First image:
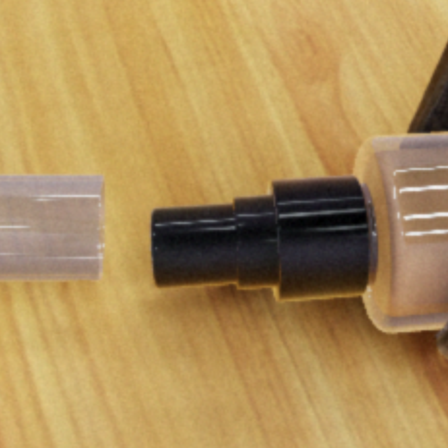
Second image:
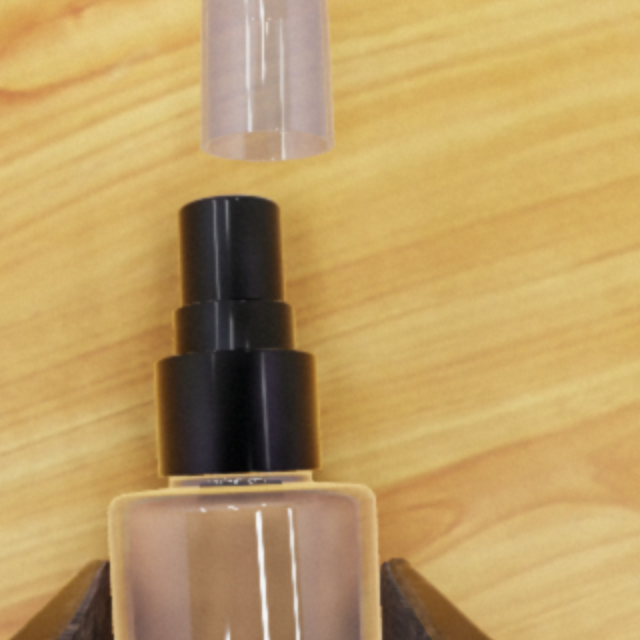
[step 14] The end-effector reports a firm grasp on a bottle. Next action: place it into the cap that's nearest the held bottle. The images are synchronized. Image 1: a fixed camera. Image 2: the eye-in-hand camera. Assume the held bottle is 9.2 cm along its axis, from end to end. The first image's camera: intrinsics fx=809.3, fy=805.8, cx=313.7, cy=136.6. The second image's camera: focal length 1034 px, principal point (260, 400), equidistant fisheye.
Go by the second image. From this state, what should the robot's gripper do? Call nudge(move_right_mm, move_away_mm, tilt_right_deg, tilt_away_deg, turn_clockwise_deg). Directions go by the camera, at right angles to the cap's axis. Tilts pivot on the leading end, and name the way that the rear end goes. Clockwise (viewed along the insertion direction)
nudge(5.6, 1.9, -1, 5, 0)
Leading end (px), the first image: (152, 248)
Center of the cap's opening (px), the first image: (102, 227)
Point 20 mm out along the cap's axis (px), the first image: (211, 227)
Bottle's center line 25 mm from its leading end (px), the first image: (290, 239)
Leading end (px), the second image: (229, 206)
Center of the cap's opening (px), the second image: (267, 146)
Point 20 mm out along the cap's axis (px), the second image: (269, 283)
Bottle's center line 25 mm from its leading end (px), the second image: (236, 382)
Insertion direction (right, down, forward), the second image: [-0.02, -1.00, -0.01]
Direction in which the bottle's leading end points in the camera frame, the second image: [-0.04, -1.00, 0.07]
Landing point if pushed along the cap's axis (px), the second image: (228, 144)
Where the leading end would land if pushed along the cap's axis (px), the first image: (100, 248)
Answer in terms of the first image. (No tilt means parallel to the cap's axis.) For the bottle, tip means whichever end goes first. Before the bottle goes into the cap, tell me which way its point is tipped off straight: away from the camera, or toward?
Away
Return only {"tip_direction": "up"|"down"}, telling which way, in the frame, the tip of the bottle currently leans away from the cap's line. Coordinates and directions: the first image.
{"tip_direction": "down"}
